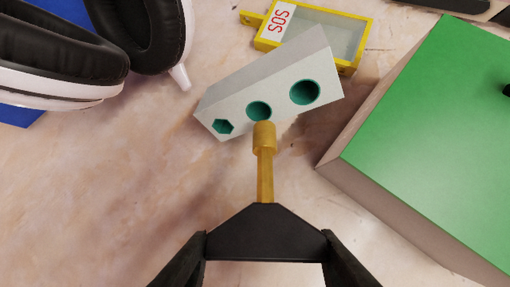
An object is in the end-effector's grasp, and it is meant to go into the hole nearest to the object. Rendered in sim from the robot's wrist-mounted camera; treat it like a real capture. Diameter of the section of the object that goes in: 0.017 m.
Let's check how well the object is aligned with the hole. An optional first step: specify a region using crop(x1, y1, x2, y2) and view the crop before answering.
crop(180, 60, 320, 200)
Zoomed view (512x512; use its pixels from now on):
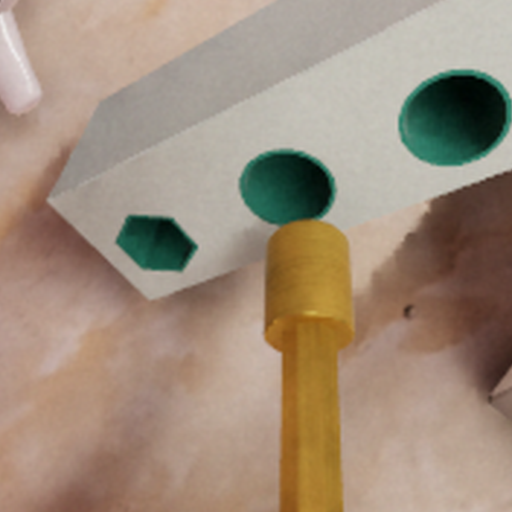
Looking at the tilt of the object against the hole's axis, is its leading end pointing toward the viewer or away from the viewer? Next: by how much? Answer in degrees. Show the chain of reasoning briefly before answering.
Leading end at x=307, y=241
50 mm back along its center line: x=310, y=488
If it were straight, that would be at x=281, y=464
The difference has a component of 25.8 px away from the viewer
At about 2.95 px/mm, that's 25.8 / 2.95 = 8.7 mm
Its rear end leans asin(8.7 / 50) = 10° that way, so its leading end points toward the viewer
So: 10° toward
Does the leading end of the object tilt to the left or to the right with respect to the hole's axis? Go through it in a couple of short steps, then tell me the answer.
Leading end at x=307, y=241
50 mm back along its center line: x=310, y=488
If it were straight, that would be at x=281, y=464
The difference has a component of 35.0 px to the right
At about 6.33 px/mm, that's 35.0 / 6.33 = 5.5 mm
Its rear end leans asin(5.5 / 50) = 6° that way, so its leading end points to the left
So: left
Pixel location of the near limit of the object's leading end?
x=312, y=216
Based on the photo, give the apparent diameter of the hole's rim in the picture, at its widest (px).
88
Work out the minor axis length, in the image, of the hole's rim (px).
69
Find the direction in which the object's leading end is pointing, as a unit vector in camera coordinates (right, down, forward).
[0.02, -0.86, 0.51]
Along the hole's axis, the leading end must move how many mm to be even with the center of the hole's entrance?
14.3 mm
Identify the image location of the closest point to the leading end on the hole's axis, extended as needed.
x=280, y=234
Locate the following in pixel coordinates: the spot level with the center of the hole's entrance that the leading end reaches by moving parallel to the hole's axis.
x=312, y=196
